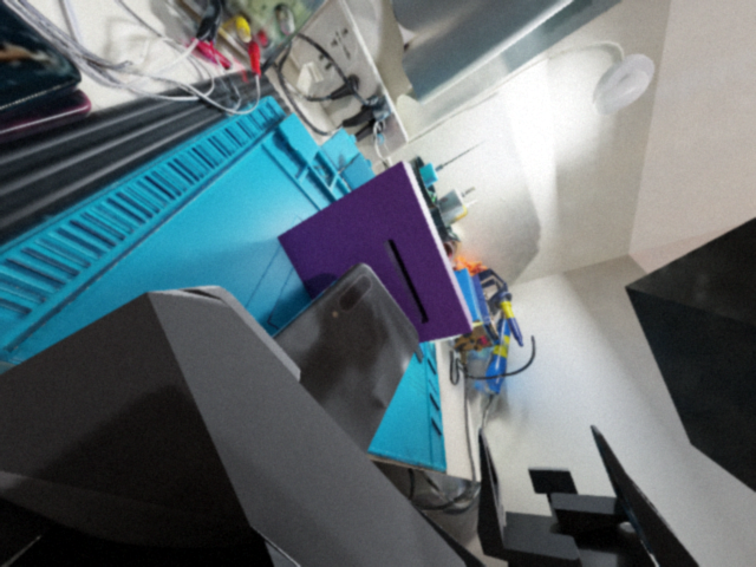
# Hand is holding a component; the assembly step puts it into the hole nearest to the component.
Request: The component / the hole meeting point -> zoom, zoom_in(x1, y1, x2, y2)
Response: zoom_in(250, 160, 530, 440)
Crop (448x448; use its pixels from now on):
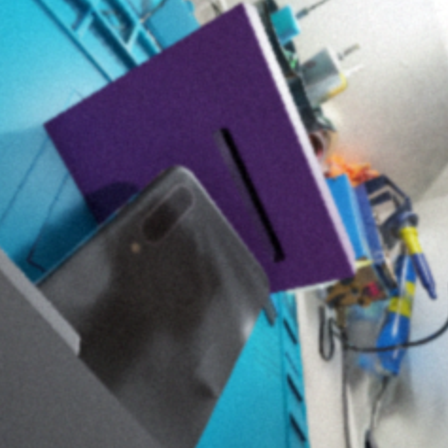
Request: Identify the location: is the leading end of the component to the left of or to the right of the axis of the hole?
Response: left
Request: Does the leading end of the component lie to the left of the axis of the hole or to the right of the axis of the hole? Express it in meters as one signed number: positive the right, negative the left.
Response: -0.0060
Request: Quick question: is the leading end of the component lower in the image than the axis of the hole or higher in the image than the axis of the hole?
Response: lower
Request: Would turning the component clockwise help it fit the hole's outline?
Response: Yes.
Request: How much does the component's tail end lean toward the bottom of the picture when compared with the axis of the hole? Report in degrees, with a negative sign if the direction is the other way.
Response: 13
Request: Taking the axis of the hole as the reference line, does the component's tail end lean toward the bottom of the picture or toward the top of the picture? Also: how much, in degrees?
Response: down, 13°
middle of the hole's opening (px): (250, 198)
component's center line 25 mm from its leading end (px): (199, 260)
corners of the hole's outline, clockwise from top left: (211, 132), (226, 125), (287, 260), (271, 263)
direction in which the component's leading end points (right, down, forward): [0.47, -0.54, 0.70]
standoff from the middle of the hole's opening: 0.0236 m
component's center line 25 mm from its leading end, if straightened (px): (207, 251)
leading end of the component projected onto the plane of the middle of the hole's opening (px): (238, 206)
